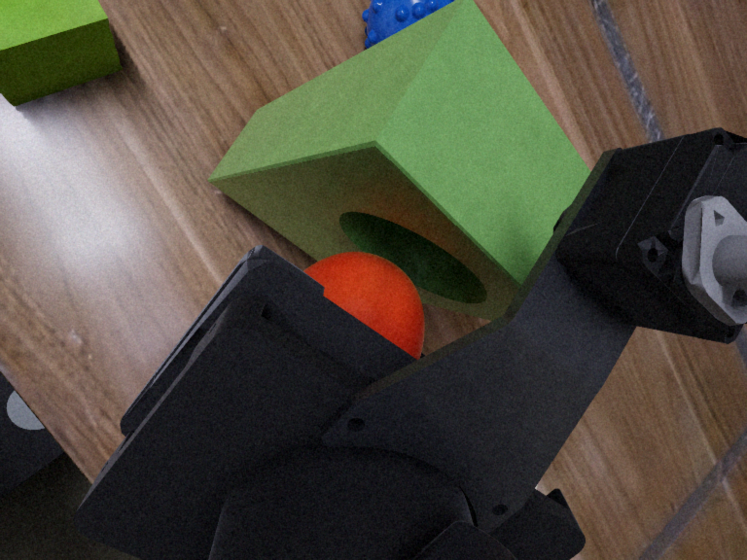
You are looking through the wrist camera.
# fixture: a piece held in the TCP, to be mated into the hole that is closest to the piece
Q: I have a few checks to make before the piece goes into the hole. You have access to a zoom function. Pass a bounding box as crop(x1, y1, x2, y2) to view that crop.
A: crop(170, 110, 530, 470)
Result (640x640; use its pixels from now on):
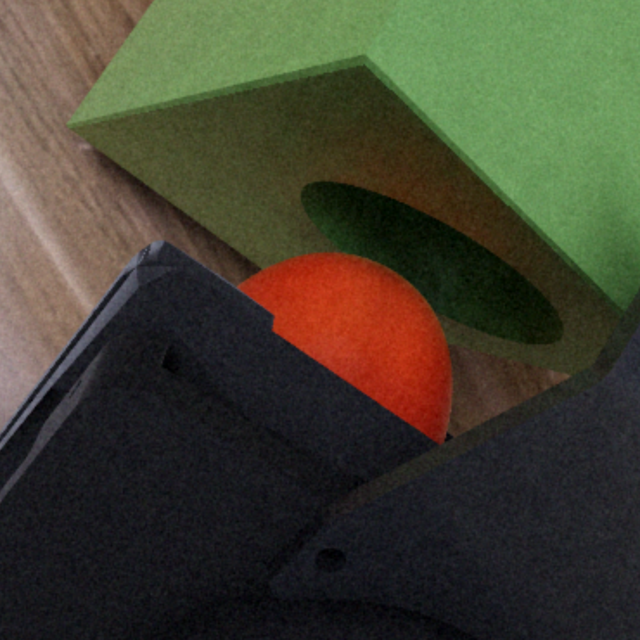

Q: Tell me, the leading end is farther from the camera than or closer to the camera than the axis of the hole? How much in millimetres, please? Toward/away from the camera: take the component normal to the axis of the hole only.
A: Farther, 11 mm

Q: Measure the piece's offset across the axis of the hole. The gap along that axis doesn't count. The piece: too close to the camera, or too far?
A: Too far

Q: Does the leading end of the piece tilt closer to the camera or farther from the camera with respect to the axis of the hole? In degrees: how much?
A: Closer, 1°

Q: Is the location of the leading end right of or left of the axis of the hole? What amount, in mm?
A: Left, 7 mm

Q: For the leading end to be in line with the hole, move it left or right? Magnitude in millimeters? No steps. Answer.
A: Right, 7 mm

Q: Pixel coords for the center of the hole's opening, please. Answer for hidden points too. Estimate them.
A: (427, 268)

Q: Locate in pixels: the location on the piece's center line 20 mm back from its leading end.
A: (344, 347)

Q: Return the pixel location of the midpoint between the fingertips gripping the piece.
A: (307, 368)

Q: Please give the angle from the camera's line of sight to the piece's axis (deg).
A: 77°

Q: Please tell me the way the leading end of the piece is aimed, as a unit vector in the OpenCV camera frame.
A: [0.49, -0.85, 0.18]

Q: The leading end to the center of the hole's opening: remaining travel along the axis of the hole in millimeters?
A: 2 mm

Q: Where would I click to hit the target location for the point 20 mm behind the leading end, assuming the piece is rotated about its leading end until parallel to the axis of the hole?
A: (343, 347)

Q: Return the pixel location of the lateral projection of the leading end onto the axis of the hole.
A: (422, 277)

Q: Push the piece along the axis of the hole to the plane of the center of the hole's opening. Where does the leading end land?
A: (392, 263)
